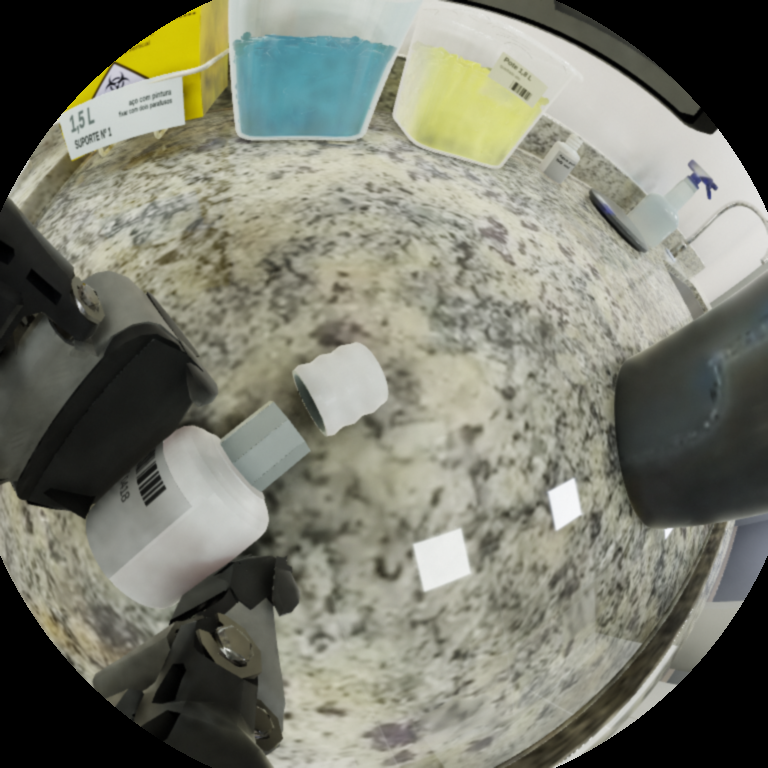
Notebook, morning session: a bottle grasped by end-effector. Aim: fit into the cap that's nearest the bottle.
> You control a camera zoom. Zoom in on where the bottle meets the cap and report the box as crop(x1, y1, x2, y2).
crop(90, 320, 410, 640)
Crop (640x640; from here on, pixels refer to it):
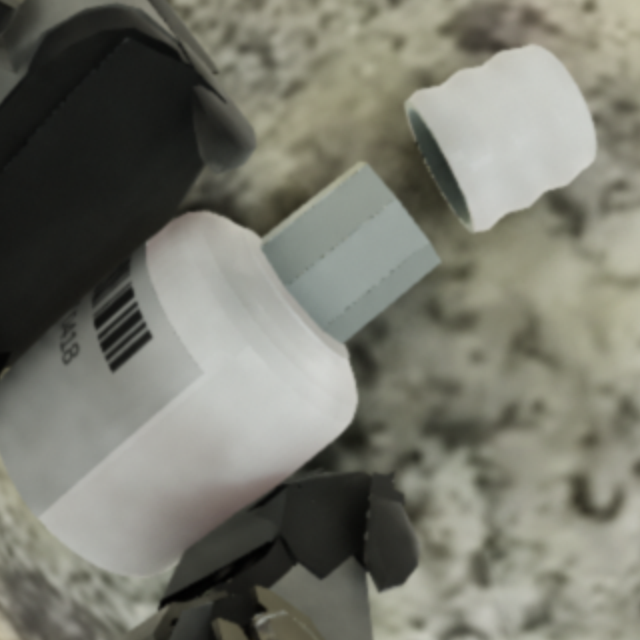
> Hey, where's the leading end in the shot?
(399, 211)
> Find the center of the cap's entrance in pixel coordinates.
(438, 167)
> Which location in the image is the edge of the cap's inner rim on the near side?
(447, 161)
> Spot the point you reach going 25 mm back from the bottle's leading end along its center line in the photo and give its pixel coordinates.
(247, 334)
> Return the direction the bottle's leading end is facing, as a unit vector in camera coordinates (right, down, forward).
[0.70, -0.58, 0.41]
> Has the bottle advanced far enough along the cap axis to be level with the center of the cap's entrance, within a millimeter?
No
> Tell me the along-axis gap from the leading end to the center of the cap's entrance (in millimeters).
7.6
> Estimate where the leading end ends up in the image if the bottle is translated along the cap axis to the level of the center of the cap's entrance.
(452, 183)
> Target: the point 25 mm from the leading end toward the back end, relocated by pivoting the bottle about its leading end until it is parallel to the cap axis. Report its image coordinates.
(228, 302)
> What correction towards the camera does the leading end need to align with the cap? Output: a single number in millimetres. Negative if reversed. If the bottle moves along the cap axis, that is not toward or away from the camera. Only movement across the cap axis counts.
-4.3
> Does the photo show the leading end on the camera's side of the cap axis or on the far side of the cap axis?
Camera's side
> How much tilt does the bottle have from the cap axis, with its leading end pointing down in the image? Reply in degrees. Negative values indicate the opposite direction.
-10
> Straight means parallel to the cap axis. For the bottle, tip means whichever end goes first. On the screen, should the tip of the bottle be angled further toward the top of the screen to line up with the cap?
No
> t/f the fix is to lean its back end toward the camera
false
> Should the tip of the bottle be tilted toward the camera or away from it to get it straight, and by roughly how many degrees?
Toward the camera, 2°
